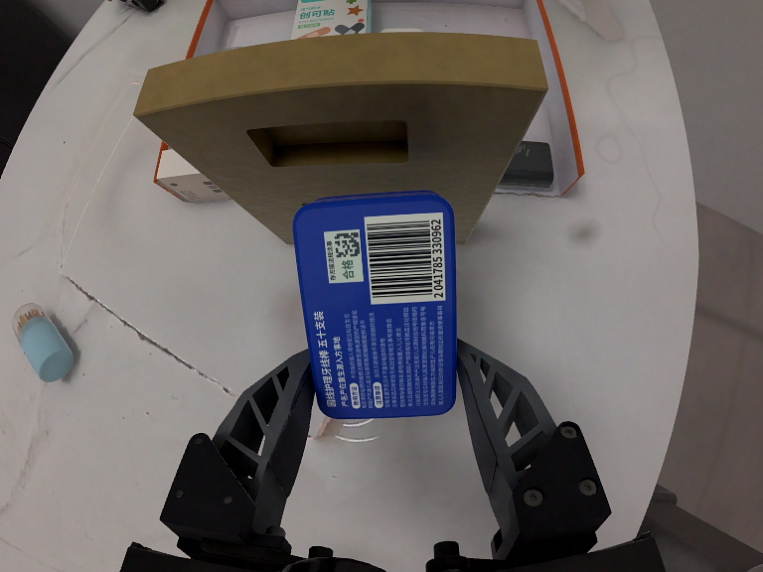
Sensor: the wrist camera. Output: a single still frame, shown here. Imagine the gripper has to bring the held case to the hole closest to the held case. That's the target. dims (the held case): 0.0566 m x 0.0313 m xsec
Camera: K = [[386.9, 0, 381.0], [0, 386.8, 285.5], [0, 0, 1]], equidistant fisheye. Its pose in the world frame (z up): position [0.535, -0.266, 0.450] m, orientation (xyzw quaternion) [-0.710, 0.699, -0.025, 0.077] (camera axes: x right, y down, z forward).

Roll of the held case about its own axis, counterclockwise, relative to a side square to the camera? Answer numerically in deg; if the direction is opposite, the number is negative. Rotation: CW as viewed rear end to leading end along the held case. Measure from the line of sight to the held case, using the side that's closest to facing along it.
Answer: +4
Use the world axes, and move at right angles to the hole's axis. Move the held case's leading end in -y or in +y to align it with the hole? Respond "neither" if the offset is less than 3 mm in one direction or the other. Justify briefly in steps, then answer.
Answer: Move right ≈ -16.5 mm, along [0.00, -0.99, -0.17]
Move away from the camera ≈ -4.6 mm, along [0.00, 0.17, -0.99]
y: -16.5 × -0.99 + -4.6 × 0.17 = 15.6 mm
Final answer: +y
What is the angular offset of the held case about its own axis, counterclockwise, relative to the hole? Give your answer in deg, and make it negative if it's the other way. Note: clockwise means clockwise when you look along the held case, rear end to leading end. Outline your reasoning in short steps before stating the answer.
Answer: Across its leading end, its midline runs from [307, 200] to [439, 190]
Matched to the hole, that would run from [308, 200] to [439, 190]
So it's rolled about 1° clockwise
Final answer: -1
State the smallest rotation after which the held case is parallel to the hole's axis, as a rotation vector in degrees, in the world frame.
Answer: [0, 25, -3]
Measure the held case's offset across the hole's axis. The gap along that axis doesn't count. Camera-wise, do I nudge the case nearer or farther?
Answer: nearer
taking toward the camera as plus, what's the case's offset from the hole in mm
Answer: -4.6 mm
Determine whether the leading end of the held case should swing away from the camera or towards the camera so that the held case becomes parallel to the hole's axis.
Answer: away
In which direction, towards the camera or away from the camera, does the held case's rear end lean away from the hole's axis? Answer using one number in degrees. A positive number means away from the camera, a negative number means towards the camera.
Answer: +24
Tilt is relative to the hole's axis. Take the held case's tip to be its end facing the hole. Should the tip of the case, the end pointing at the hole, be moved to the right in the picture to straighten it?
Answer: Yes
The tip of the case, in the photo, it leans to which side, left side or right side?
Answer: left
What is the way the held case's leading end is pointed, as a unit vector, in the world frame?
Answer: [0.91, 0.06, 0.42]
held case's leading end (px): [372, 194]
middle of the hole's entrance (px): [330, 145]
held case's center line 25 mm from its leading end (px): [377, 260]
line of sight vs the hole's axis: 61°
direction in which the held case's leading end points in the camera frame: [-0.07, -0.96, -0.28]
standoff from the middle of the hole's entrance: 17.4 mm
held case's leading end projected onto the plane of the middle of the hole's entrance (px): [374, 153]
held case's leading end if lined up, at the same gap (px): [327, 188]
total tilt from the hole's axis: 25°
